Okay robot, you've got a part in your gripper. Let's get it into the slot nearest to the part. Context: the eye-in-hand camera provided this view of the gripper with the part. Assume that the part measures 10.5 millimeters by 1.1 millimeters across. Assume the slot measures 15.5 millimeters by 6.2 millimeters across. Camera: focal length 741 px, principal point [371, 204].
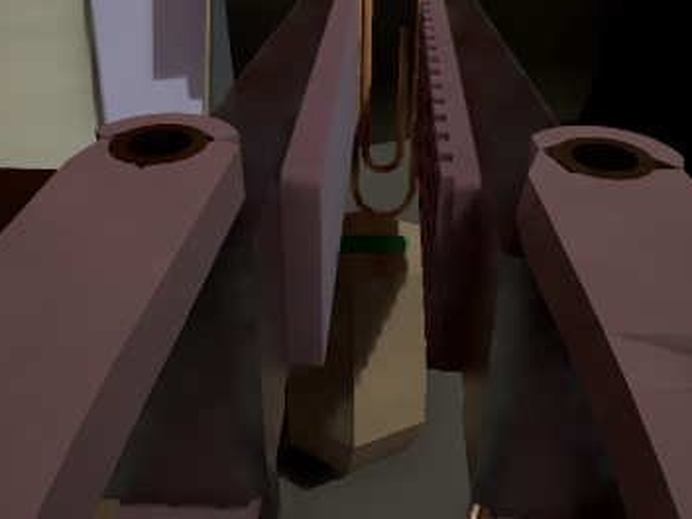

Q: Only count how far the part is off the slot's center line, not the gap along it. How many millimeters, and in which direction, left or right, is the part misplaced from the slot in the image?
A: 4.0 mm, right
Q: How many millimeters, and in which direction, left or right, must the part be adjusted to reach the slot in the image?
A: 4.0 mm, left
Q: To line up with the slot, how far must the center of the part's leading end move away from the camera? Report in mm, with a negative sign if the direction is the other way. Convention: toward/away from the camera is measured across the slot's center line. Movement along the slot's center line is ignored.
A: -2.8
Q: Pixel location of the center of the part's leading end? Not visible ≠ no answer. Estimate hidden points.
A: [382, 217]
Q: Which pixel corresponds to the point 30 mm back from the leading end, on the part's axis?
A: [388, 31]
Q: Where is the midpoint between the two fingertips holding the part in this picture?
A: [387, 65]
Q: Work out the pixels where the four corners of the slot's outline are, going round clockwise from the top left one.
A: [311, 234], [405, 236], [406, 253], [307, 251]
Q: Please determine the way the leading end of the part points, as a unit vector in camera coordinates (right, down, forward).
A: [-0.02, 0.91, 0.41]
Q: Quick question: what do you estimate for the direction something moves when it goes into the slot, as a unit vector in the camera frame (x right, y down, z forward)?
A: [-0.01, 0.91, 0.41]
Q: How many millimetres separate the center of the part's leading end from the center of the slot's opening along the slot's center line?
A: 3.3 mm
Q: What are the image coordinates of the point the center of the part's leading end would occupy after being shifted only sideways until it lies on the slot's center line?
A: [357, 225]
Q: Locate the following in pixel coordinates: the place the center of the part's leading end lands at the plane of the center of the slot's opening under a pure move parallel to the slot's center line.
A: [382, 236]
